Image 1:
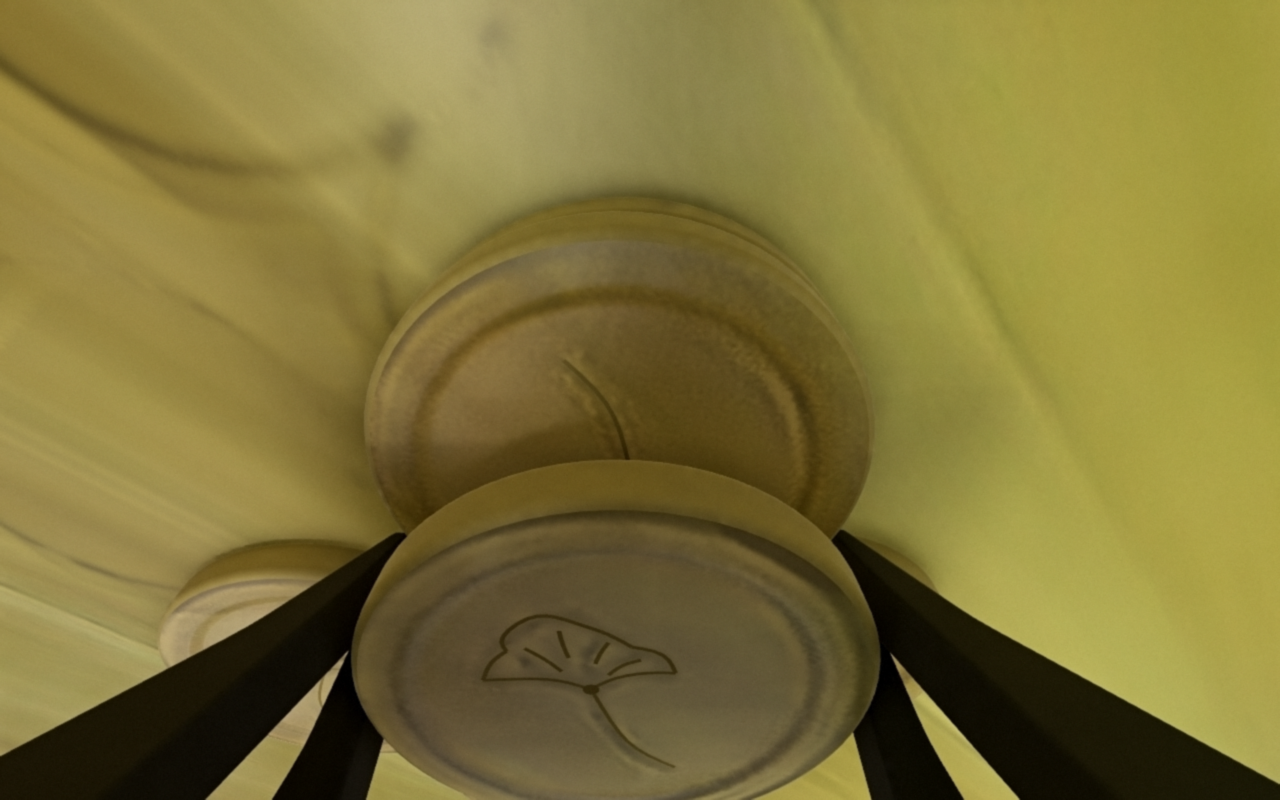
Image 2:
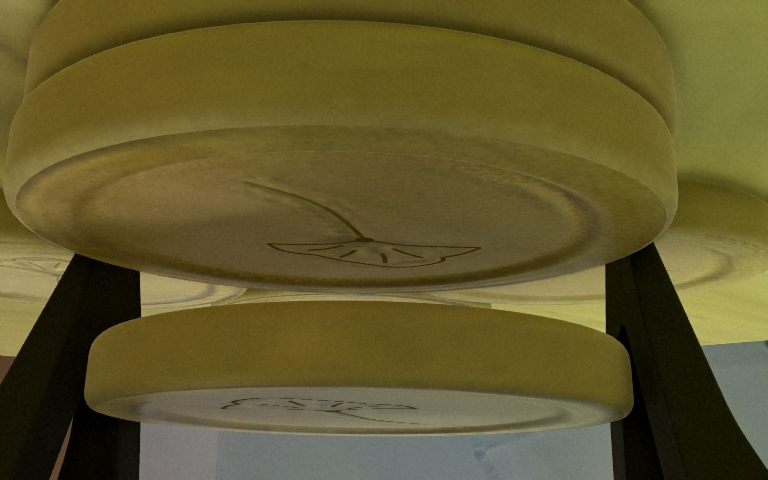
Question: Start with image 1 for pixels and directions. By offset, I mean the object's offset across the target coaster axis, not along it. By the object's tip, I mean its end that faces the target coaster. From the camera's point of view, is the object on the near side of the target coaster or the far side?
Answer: The far side.

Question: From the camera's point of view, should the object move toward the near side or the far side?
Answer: Toward the near side.

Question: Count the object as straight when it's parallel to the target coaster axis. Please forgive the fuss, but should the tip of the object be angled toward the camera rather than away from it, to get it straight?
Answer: Yes
